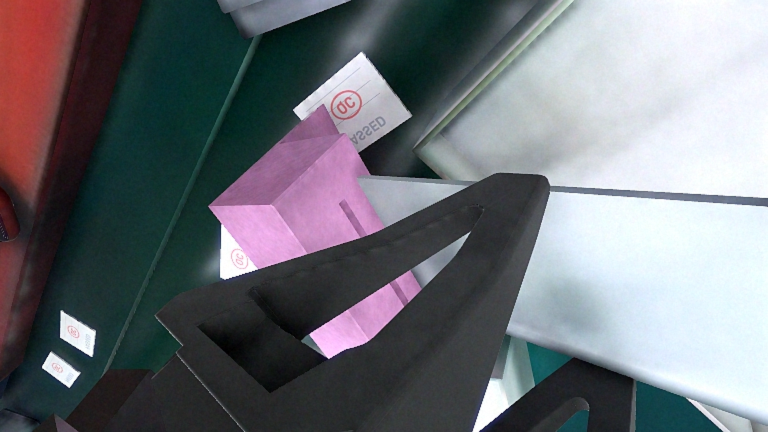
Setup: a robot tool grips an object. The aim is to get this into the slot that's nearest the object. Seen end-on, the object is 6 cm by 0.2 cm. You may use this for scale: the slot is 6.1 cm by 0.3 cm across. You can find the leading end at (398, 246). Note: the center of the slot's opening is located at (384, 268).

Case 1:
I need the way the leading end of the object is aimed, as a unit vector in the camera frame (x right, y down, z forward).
[-0.60, -0.10, 0.80]
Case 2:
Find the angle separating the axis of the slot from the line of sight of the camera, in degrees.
45
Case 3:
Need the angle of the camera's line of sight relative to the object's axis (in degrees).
40
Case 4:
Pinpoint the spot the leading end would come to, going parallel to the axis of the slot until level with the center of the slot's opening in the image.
(386, 245)
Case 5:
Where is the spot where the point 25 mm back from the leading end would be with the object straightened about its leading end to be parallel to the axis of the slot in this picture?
(457, 249)
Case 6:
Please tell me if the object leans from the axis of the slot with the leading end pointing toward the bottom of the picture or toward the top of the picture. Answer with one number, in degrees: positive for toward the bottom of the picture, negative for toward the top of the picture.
-6
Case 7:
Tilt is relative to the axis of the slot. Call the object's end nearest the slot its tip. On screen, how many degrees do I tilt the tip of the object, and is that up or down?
6°, down
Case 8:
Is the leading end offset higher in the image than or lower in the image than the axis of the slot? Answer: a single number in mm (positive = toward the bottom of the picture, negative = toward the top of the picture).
-8.1
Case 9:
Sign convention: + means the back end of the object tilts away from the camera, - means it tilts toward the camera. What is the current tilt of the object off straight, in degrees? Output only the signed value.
-7
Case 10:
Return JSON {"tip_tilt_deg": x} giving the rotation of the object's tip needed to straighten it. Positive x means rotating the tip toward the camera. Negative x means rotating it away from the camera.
{"tip_tilt_deg": 7}
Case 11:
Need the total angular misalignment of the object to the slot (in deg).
10
